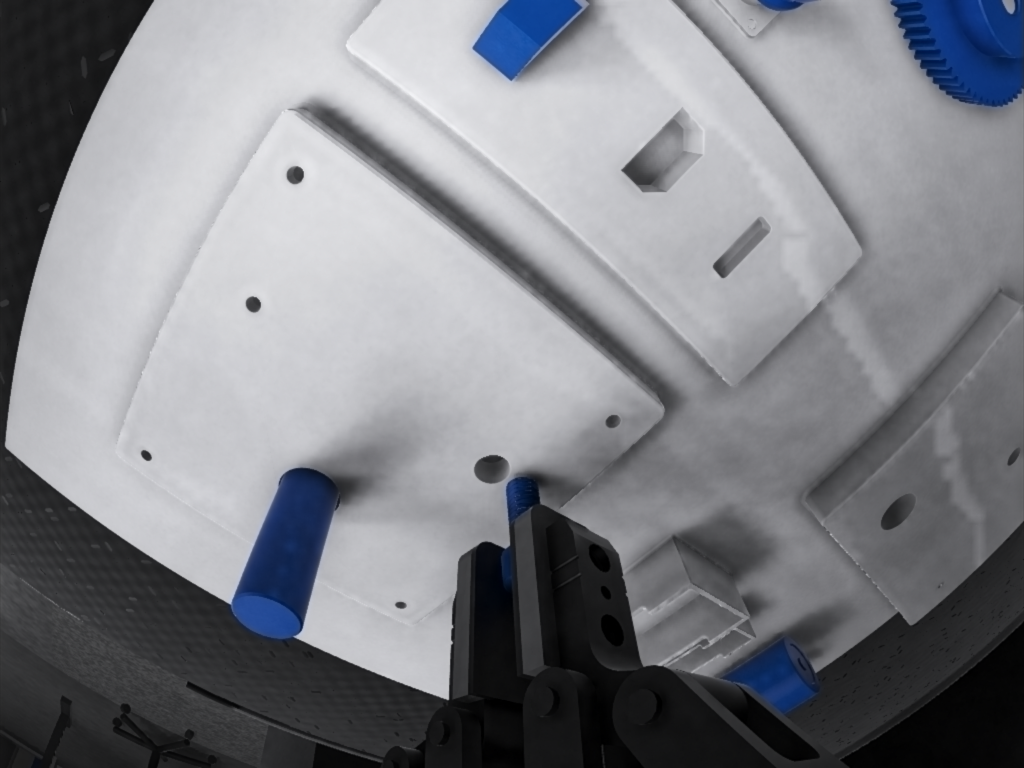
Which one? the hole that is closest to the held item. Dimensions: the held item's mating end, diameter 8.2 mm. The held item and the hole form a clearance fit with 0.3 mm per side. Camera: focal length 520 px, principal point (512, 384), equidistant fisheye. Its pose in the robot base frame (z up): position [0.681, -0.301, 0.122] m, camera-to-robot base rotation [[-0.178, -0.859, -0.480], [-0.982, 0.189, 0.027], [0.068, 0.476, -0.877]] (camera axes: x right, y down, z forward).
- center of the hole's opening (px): (492, 469)
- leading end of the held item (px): (521, 486)
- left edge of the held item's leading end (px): (505, 487)
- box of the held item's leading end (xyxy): [505, 475, 538, 496]
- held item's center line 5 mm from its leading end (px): (523, 501)
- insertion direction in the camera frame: [-0.07, -0.48, 0.88]
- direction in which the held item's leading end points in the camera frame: [-0.07, -0.64, 0.77]
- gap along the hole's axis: 1.5 mm
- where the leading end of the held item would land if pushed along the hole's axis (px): (521, 482)
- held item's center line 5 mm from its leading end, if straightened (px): (523, 499)
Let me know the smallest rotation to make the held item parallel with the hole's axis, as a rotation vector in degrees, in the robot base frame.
[2, 11, 0]
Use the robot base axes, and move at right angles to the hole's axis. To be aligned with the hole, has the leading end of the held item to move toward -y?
no
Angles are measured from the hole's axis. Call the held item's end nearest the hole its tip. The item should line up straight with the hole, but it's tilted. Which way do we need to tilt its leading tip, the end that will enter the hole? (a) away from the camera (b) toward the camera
a
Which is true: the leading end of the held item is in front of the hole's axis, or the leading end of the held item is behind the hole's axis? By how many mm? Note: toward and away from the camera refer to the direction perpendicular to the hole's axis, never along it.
behind, 5.0 mm
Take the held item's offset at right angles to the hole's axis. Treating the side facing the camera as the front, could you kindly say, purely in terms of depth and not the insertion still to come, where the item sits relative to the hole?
Behind it
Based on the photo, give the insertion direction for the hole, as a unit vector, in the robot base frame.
[0.00, 0.00, -1.00]
